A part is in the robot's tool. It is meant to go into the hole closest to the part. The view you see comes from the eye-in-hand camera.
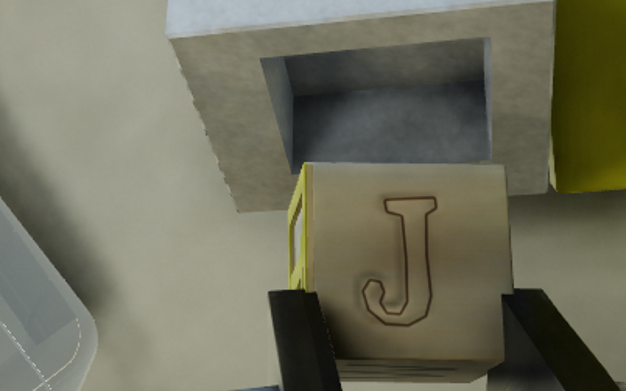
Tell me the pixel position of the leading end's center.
[388, 189]

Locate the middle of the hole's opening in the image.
[381, 112]

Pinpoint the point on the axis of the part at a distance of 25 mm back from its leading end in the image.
[394, 345]

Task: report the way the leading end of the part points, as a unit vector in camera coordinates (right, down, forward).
[0.01, -0.95, 0.30]

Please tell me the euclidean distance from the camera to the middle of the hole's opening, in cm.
18.9 cm

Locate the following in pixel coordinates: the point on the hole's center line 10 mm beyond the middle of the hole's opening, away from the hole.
[383, 163]

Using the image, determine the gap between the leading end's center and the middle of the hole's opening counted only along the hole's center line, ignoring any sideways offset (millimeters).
12.9 mm

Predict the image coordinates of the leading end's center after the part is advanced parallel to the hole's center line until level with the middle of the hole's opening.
[386, 122]

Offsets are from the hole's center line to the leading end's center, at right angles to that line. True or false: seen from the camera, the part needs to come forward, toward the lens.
True

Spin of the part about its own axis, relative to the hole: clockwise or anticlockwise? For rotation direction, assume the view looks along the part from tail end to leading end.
Clockwise

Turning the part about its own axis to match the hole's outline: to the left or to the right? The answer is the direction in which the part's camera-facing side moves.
Left

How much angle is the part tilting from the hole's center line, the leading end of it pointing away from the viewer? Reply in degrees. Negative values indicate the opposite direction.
-15

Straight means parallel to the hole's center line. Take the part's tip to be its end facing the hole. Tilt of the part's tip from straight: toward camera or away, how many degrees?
Toward, 15°

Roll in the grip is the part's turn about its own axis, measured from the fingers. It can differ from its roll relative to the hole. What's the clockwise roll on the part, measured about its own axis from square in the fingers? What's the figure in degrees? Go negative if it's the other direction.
-1

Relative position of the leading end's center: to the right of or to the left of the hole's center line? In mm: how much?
Right, 0.7 mm

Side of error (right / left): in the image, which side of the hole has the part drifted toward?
Right

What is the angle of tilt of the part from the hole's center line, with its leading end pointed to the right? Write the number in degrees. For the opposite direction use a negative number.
0

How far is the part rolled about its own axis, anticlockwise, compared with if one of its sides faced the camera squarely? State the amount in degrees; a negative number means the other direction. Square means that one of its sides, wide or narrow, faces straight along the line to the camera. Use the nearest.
-9
